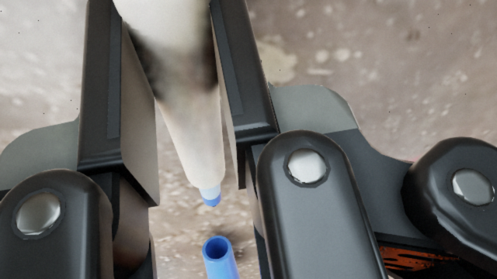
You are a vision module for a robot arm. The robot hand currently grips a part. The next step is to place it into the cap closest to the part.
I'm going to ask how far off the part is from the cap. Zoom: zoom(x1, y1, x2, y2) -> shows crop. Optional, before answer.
zoom(140, 130, 280, 270)
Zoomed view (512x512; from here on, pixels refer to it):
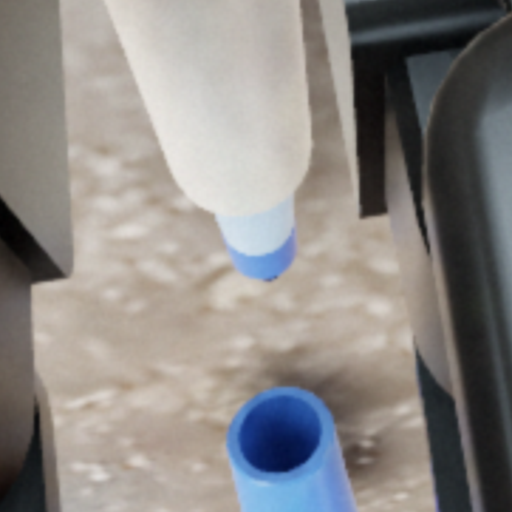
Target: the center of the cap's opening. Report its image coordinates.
x=280, y=433
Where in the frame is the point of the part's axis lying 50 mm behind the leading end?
x=209, y=11
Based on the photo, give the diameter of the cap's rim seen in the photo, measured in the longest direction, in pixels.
86 px
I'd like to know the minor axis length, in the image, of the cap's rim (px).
75 px
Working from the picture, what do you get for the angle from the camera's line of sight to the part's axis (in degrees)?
25°
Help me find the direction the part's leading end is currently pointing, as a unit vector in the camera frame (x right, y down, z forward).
[0.01, 0.59, 0.80]
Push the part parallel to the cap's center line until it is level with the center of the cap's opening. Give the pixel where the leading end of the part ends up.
x=303, y=427
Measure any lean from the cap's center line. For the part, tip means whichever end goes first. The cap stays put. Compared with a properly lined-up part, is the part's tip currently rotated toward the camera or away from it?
The tip is rotated 13° away from the camera.
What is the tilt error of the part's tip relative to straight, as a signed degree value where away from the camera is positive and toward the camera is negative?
+13°
